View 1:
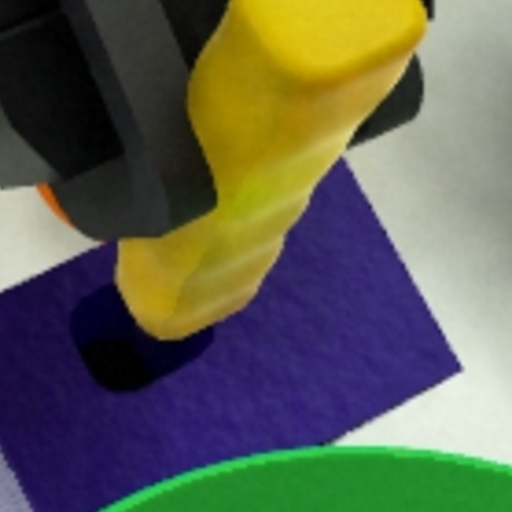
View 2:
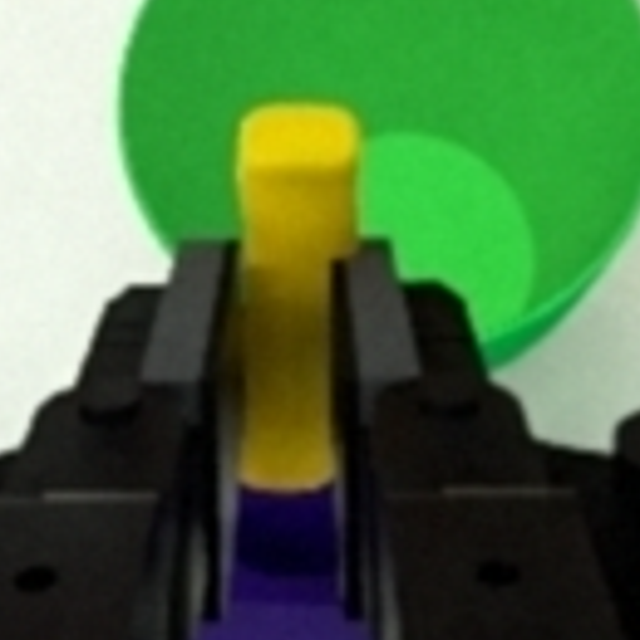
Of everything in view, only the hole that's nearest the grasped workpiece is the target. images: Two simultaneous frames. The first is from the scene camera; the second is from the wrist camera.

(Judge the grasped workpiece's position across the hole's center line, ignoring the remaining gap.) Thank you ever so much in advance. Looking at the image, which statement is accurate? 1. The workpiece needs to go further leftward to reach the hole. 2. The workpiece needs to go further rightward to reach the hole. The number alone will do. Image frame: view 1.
1

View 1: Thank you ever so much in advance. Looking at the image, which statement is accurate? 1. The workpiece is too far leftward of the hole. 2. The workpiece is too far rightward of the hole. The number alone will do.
2

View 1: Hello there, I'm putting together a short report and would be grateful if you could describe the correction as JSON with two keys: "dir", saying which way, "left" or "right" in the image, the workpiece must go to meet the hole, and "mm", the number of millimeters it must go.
{"dir": "left", "mm": 1.3}

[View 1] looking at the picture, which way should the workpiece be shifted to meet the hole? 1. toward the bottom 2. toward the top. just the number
1

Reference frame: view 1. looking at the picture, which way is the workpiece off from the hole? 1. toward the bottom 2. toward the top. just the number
2

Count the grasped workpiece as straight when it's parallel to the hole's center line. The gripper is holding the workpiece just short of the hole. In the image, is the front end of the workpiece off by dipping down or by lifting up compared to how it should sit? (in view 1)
down

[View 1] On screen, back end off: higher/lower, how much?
Higher, 5°

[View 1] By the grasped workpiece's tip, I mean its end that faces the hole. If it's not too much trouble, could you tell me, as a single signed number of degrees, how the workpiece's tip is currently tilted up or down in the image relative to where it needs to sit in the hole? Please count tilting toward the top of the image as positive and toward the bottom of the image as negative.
-5°
